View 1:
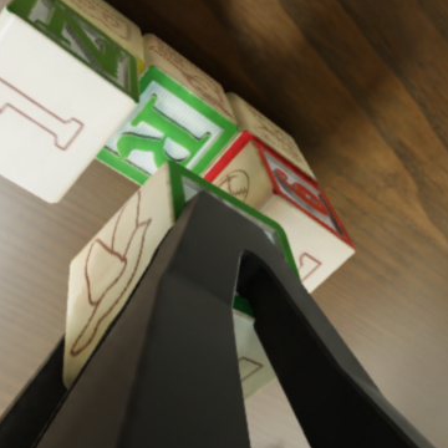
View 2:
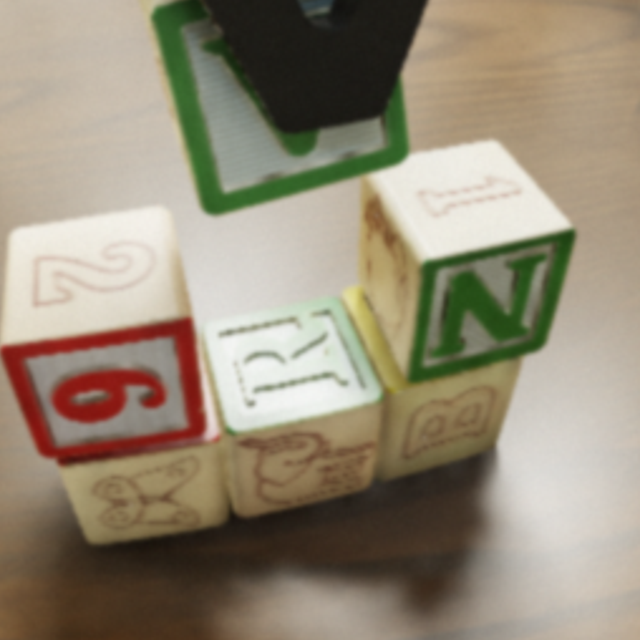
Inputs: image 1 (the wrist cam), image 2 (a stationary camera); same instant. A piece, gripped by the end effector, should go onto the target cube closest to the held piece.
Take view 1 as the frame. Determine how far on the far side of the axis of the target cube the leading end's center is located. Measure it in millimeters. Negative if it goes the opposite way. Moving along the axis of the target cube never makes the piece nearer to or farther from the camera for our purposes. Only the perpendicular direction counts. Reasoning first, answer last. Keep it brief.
View 1: leading end at (178, 240), target cube at (163, 140)
View 2: leading end at (283, 148), target cube at (288, 358)
Let g be the gap along the axis, d the offset away from view 1's camera, and s the offset to the right in view 1
s ≈ 0.1 mm
In view 1 it looks 19.7 mm out along the axis: 0.43 g + 0.9 d = 19.7
In view 2 it looks 31.2 mm out along the axis: 0.67 g + 0.39 d - 0.63 s = 31.2
Solving: g = 47.0 mm, d = -0.6 mm
Final answer: -0.6

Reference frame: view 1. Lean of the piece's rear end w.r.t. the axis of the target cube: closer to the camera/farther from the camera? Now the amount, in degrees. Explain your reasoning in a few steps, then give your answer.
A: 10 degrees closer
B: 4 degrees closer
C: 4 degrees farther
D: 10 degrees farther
Leading end at (178, 240)
10 mm back along its center line: (183, 278)
If it were straight, that would be at (182, 272)
The difference has a component of 7.1 px farther from the camera
At about 4.3 px/mm, that's 7.1 / 4.3 = 1.7 mm
Its rear end leans asin(1.7 / 10) = 10° that way, so its leading end points closer to the camera
Final answer: D

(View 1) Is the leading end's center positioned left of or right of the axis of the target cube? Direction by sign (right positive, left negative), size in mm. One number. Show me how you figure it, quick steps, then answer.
Leading end at (178, 240), target cube at (163, 140)
Gap along the axis ≈ 46.7 mm
Pushed straight on, it lands at (163, 138)
Its miss has a component of 0.6 px right
Scale that way ≈ 3.81 px/mm
Offset = 0.6 / 3.81 = 0.2 mm
Final answer: 0.2

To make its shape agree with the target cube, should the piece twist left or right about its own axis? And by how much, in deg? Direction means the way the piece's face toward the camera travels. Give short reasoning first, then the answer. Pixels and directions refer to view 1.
Across its leading end, its midline runs from (115, 208) to (233, 268)
Matched to the target cube, that would run from (115, 209) to (233, 268)
So it's rolled about 1° right
Final answer: Left, 1 degree
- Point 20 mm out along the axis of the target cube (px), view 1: (168, 176)
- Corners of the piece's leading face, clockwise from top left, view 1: (166, 154), (283, 224), (187, 307), (70, 256)
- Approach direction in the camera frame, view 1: [-0.14, -0.52, 0.84]
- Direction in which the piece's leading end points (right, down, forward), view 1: [-0.14, -0.66, 0.74]
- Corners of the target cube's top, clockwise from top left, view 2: (196, 320), (338, 290), (389, 398), (226, 436)
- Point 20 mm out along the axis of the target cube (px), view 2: (286, 280)
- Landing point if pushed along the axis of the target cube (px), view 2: (289, 359)
